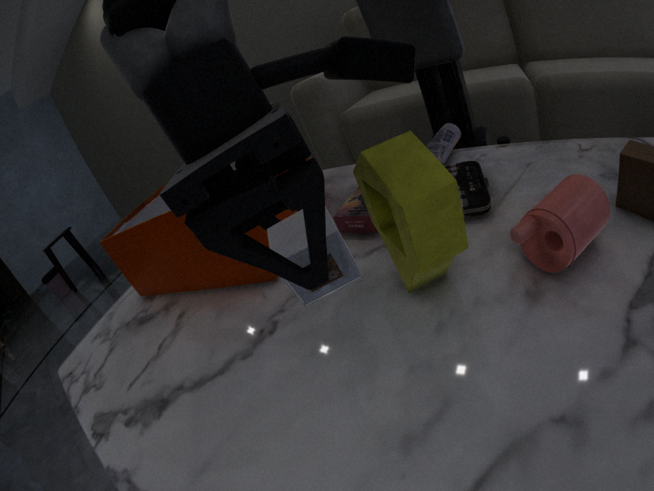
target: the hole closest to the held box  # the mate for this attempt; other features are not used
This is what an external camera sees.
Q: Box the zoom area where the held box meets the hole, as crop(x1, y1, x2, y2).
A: crop(240, 90, 440, 290)
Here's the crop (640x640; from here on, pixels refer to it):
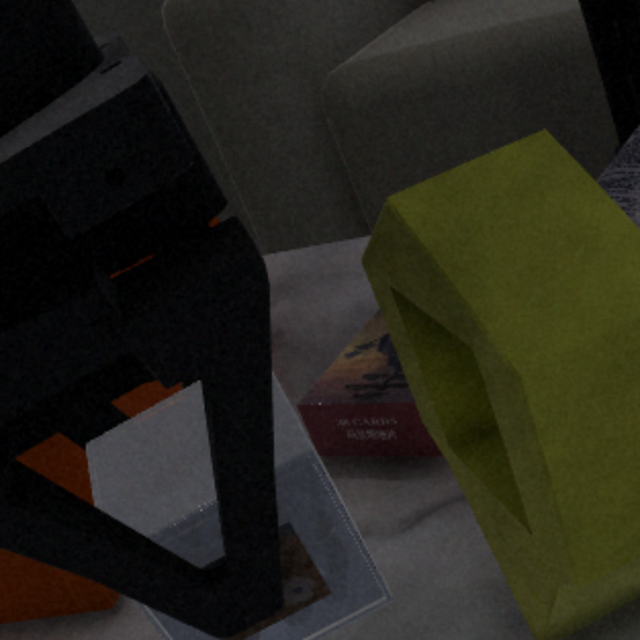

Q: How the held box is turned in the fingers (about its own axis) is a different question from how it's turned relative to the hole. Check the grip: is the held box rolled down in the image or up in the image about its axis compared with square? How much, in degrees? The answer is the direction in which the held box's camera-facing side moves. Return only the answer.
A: 4.2° down

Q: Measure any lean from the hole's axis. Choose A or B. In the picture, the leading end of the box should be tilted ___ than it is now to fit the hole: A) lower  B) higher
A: A

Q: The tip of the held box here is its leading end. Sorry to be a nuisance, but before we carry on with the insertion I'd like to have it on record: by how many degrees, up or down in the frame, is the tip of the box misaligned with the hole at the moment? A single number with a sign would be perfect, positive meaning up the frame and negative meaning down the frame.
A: +1.6°

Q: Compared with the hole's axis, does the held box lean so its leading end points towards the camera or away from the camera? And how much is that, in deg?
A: 4.9° towards

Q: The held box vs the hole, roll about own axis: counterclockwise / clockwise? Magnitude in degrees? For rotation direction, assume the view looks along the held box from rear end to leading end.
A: 6.4° clockwise

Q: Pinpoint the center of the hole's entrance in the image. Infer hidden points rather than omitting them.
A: (459, 405)

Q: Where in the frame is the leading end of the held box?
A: (326, 470)

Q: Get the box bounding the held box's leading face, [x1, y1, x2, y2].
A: [259, 345, 395, 602]

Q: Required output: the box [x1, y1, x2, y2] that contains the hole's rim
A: [389, 285, 532, 536]

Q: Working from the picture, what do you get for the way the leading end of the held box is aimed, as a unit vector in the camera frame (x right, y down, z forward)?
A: [0.88, -0.47, -0.06]

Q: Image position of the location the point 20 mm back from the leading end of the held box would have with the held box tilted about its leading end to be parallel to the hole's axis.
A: (239, 514)

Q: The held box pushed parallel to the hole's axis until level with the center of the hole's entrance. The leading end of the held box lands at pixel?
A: (459, 404)
